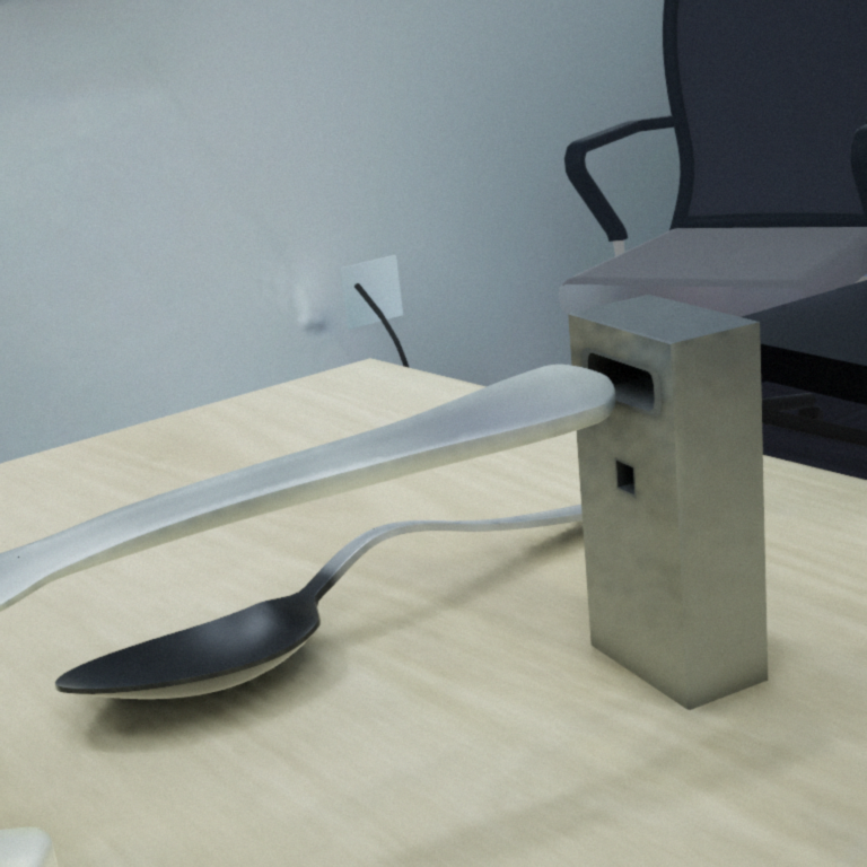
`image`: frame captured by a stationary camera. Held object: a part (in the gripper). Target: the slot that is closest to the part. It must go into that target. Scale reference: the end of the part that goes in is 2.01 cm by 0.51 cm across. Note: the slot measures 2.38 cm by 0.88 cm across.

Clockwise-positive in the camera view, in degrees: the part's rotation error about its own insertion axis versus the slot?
14.2°

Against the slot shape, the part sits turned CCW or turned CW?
CW

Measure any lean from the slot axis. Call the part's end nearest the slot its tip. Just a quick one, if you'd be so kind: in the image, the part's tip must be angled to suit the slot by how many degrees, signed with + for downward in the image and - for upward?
+2.5°
